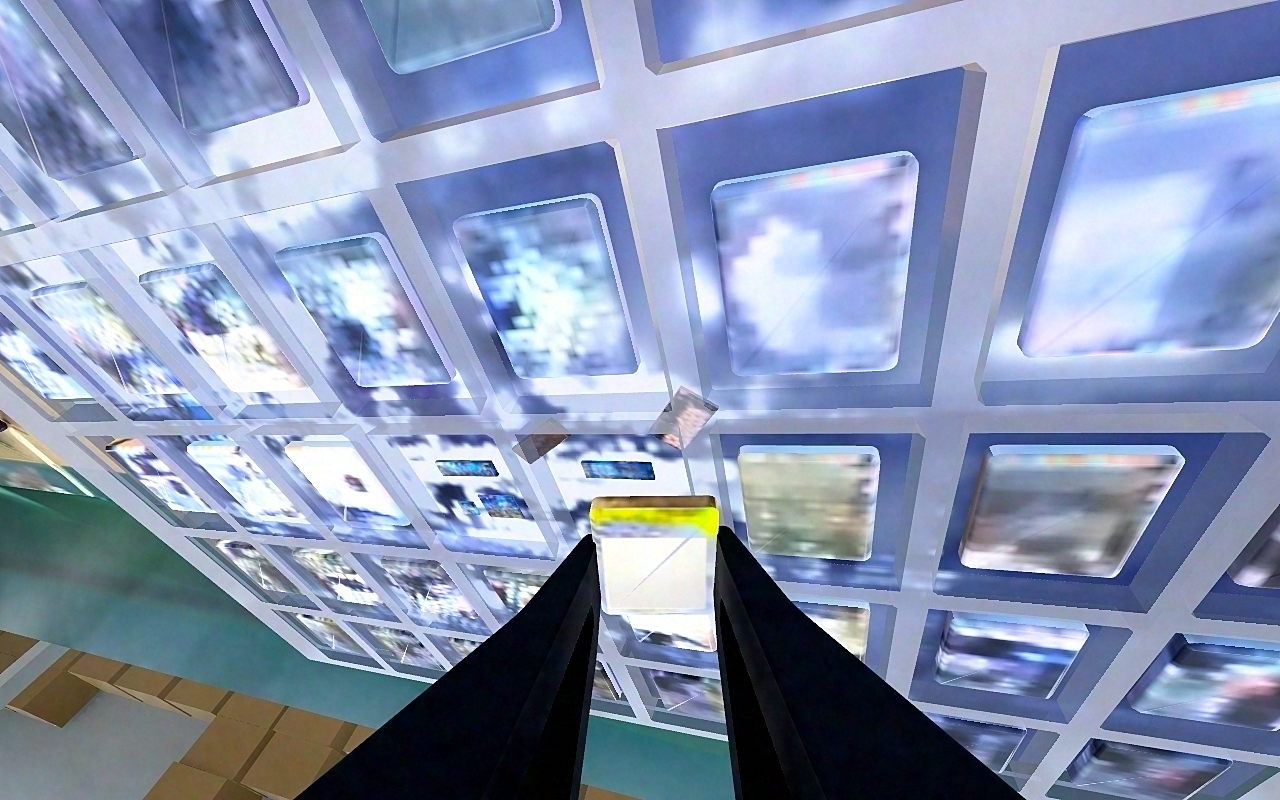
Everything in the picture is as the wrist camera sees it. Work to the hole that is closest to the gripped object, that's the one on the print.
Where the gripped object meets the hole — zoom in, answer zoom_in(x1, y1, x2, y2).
zoom_in(460, 260, 880, 680)
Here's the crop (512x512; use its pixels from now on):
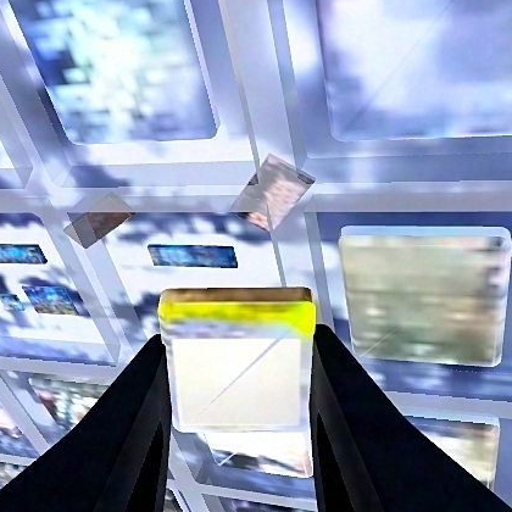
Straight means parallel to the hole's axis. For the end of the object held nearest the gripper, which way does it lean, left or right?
right
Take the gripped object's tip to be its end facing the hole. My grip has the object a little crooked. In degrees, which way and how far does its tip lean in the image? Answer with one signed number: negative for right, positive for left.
9.1°
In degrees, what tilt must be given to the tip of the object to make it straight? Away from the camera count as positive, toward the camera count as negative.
-11.6°
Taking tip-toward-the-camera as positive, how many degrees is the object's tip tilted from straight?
-11.6 degrees
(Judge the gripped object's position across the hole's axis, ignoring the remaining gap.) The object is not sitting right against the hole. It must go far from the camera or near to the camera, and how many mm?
Near to the camera, by 2 mm.
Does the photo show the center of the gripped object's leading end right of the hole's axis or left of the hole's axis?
Right
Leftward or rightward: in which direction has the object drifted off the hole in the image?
Rightward
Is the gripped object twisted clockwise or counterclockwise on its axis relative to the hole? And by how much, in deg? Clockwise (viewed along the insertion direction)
Clockwise, 8.3°
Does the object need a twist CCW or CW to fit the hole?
It needs an 8.3° twist CCW.
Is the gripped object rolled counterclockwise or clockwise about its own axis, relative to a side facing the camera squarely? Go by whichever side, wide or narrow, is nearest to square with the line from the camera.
Counterclockwise
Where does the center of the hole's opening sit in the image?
(192, 303)
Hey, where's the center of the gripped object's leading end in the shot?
(239, 352)
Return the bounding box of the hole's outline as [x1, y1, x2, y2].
[66, 211, 303, 383]
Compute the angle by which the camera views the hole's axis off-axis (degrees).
53.6°
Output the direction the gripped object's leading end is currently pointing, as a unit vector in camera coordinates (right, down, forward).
[0.04, -0.49, 0.87]
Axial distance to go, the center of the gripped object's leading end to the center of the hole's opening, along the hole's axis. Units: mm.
6 mm
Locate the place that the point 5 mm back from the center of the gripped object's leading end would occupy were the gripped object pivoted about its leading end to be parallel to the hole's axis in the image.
(233, 376)
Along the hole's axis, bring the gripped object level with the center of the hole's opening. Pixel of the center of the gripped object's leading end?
(245, 327)
